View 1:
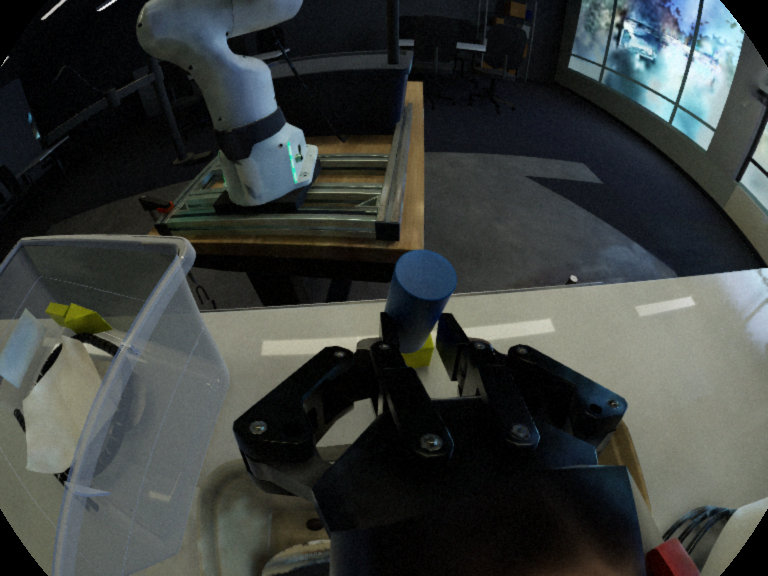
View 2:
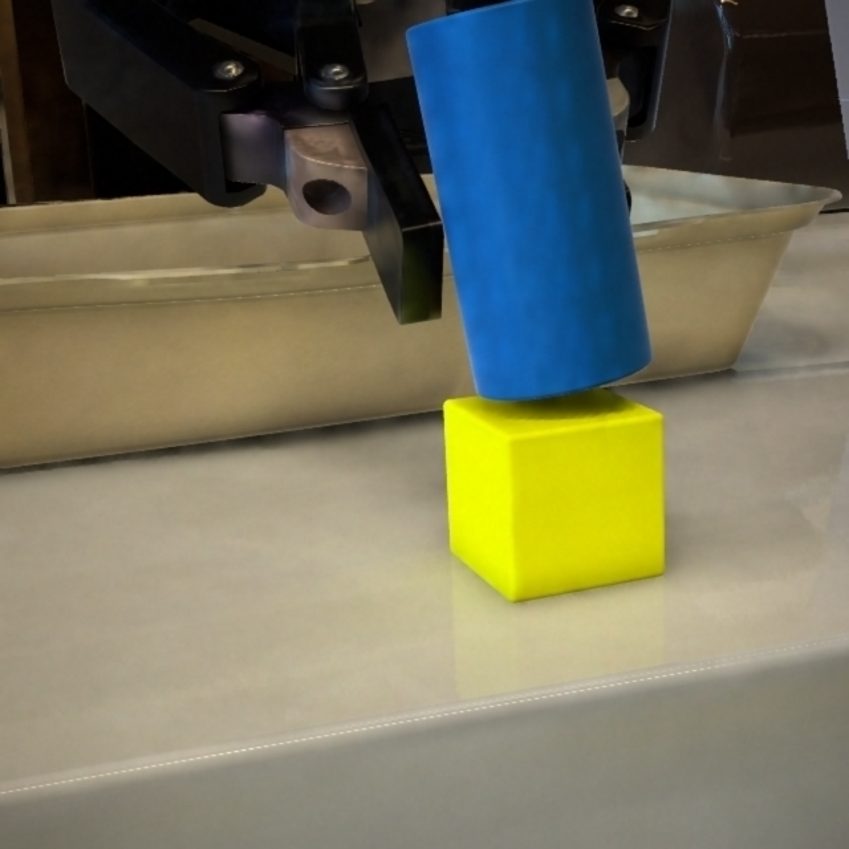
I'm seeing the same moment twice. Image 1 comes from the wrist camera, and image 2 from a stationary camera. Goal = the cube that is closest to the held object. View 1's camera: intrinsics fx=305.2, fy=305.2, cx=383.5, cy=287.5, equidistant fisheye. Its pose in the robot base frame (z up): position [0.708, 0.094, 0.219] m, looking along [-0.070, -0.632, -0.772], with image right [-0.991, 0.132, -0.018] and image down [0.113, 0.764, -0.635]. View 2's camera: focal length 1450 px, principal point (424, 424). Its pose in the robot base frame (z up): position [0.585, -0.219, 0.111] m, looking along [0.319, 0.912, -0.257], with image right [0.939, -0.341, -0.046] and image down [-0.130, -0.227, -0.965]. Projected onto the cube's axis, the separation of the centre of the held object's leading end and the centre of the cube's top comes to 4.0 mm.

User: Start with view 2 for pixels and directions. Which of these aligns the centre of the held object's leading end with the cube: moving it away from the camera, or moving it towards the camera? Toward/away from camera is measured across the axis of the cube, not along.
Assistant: towards

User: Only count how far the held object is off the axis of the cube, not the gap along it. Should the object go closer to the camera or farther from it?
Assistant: Closer

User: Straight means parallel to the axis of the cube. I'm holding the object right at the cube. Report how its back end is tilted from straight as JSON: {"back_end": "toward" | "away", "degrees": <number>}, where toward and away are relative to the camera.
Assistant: {"back_end": "away", "degrees": 2}

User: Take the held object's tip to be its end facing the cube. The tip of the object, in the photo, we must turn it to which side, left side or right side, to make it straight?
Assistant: left

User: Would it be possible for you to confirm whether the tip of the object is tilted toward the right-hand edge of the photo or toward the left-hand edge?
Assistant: It is tilted toward the right-hand edge.

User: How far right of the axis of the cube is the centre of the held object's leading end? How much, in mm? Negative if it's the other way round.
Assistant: +2.5

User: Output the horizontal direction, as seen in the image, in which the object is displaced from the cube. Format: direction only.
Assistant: right
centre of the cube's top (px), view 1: (408, 331)
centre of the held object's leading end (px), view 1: (403, 331)
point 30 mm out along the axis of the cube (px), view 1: (411, 304)
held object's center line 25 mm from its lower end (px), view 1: (412, 312)
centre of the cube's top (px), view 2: (550, 405)
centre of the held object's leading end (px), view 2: (564, 377)
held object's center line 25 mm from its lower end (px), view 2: (535, 230)
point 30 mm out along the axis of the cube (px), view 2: (545, 225)
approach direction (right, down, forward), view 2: [0.05, 0.97, 0.26]
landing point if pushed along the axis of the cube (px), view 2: (565, 400)
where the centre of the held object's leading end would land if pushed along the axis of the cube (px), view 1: (403, 335)

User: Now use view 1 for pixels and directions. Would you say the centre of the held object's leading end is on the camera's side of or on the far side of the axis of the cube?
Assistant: camera's side

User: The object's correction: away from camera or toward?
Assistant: Away from the camera.

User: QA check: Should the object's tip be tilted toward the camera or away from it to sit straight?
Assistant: The tip should be tilted 4° toward the camera.

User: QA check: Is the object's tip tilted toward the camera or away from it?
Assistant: The tip is tilted 4° away from the camera.
